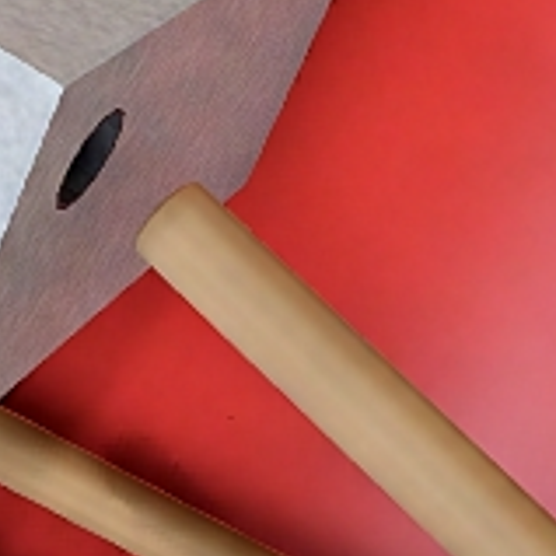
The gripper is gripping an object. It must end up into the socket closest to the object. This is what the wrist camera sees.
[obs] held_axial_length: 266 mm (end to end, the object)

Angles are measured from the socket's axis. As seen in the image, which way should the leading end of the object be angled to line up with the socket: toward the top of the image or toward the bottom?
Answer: bottom
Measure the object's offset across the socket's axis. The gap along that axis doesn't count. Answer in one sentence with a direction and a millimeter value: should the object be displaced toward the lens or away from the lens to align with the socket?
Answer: It should be displaced 4.6 mm toward the lens.
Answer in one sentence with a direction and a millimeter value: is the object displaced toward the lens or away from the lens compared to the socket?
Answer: It is displaced 4.6 mm away from the lens.
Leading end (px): (164, 213)
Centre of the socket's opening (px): (90, 159)
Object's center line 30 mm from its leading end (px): (469, 504)
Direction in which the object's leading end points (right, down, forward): [-0.73, -0.64, 0.24]
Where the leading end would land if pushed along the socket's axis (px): (100, 174)
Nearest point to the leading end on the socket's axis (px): (156, 199)
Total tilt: 12°
